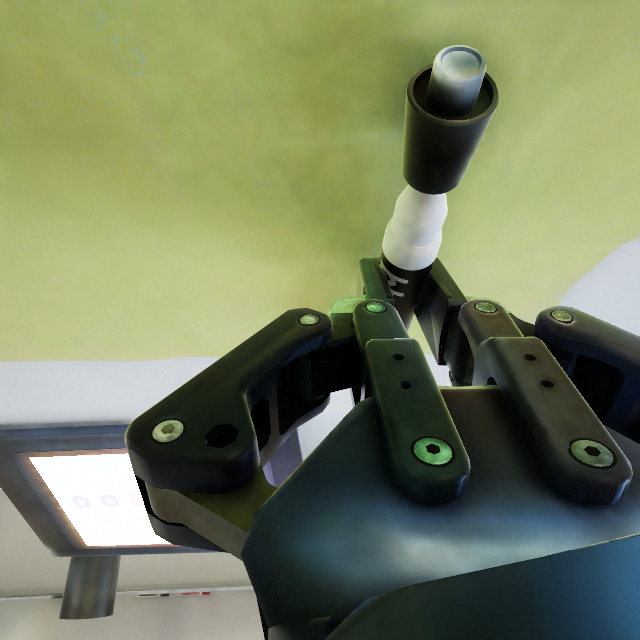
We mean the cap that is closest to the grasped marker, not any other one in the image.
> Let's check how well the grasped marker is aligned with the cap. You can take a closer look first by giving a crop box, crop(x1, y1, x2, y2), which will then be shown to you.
crop(330, 120, 510, 300)
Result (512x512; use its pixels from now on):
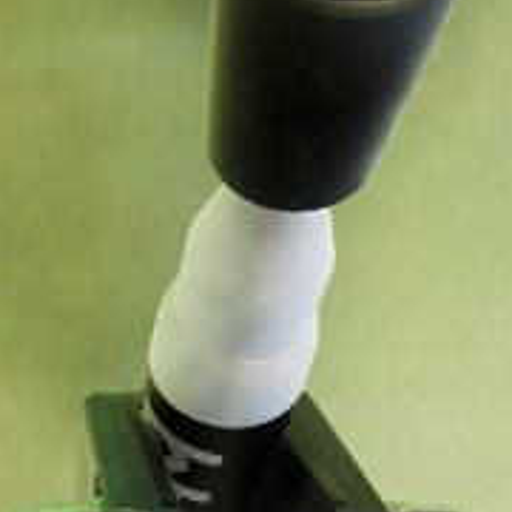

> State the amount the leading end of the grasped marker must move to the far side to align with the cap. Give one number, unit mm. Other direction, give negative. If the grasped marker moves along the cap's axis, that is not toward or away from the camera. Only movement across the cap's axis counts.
+0.2

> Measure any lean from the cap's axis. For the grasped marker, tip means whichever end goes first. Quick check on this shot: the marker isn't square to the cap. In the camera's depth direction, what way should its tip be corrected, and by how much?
Toward the camera, 4°

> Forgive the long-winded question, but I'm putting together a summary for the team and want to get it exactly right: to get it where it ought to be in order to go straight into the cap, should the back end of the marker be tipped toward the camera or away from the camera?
Away

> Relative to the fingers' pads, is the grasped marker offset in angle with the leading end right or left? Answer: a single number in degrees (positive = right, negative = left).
-1

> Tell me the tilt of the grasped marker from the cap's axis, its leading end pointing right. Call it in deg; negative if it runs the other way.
+1

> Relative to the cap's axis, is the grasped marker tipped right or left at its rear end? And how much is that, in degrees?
Left, 1°
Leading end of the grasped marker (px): [282, 174]
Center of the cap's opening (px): [290, 144]
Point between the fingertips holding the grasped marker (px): [191, 460]
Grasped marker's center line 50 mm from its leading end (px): [195, 466]
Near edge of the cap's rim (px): [274, 207]
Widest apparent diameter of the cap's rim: 167 px
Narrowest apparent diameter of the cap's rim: 126 px
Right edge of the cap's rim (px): [373, 161]
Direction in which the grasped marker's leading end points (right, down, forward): [0.01, -0.47, -0.88]
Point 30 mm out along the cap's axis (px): [239, 337]
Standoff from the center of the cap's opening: 3.7 mm
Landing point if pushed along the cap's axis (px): [290, 145]
